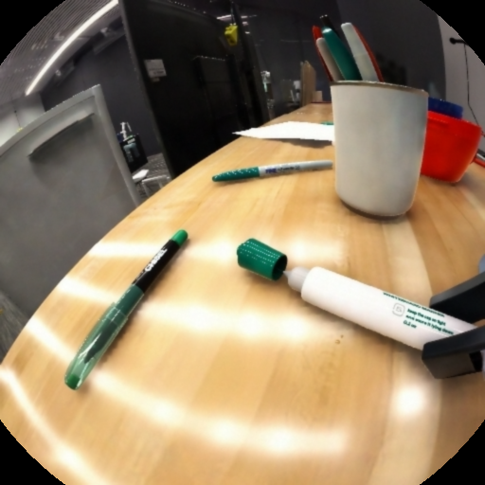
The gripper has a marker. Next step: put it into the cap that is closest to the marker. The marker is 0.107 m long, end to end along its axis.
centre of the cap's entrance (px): (279, 268)
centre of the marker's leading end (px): (283, 271)
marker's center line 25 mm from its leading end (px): (327, 290)
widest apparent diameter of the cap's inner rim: 27 px
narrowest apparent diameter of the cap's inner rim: 11 px
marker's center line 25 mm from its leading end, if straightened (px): (326, 292)
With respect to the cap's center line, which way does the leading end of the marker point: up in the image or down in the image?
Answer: down
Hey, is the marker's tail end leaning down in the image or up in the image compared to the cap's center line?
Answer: up
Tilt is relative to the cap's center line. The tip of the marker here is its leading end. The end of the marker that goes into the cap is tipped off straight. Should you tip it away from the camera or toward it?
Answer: toward
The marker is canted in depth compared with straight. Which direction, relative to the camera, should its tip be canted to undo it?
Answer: Toward the camera
